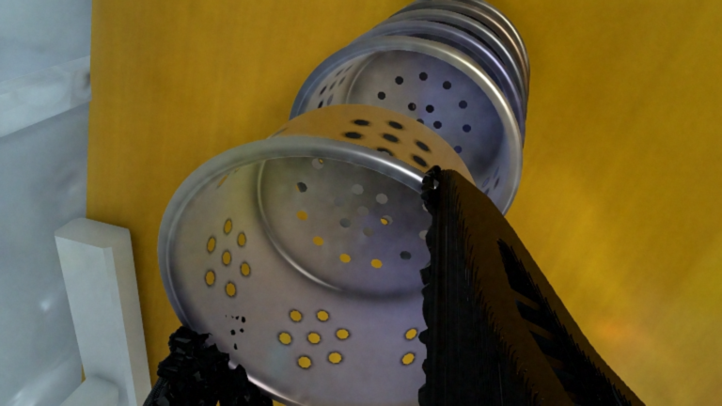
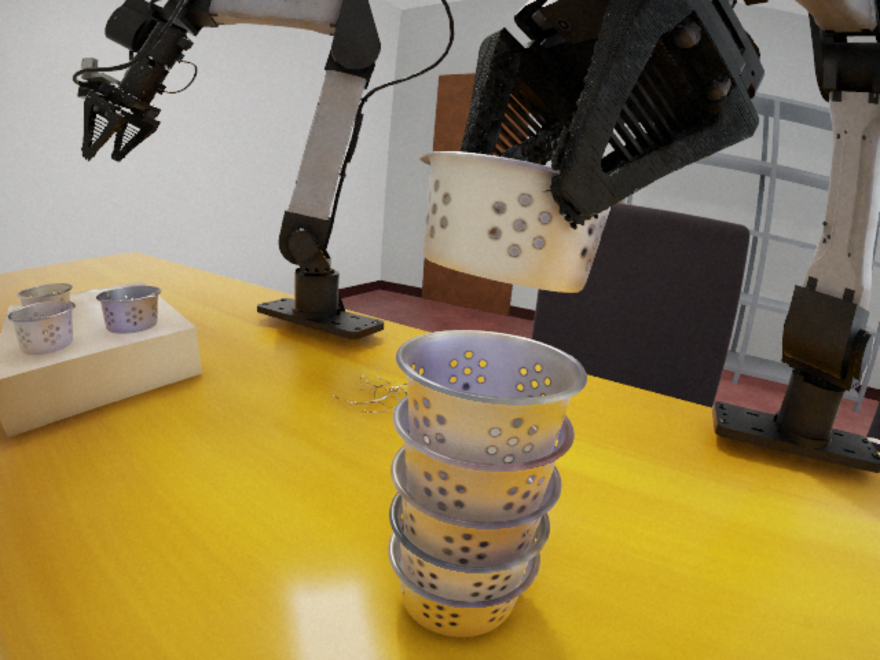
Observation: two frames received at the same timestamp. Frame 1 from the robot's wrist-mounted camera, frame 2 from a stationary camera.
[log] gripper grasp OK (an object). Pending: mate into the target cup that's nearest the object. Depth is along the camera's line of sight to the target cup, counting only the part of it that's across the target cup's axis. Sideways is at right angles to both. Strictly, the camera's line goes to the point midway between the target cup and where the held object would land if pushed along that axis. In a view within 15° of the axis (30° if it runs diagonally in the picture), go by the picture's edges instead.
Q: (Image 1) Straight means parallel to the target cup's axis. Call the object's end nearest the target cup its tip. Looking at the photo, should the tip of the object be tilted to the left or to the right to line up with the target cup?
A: To the right.

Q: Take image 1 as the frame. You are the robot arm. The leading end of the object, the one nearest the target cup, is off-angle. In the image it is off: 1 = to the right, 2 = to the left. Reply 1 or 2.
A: 2

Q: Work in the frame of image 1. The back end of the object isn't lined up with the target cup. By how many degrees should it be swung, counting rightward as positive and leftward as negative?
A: -6°

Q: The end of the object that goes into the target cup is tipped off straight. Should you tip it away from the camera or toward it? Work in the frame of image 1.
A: away

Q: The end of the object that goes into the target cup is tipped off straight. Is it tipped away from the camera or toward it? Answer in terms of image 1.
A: toward

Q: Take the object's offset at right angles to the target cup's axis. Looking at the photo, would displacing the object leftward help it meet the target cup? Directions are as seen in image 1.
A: No

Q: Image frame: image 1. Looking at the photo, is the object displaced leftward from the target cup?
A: Yes

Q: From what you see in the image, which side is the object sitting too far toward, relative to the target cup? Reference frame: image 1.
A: The left

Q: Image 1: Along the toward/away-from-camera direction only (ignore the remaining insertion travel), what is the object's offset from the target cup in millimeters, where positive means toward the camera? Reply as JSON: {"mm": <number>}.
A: {"mm": -0.6}

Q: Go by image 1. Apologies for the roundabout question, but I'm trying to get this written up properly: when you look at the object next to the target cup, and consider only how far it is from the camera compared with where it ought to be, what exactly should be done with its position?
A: Move it closer to the camera

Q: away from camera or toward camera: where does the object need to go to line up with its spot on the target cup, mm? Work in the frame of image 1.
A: toward camera, 0.6 mm
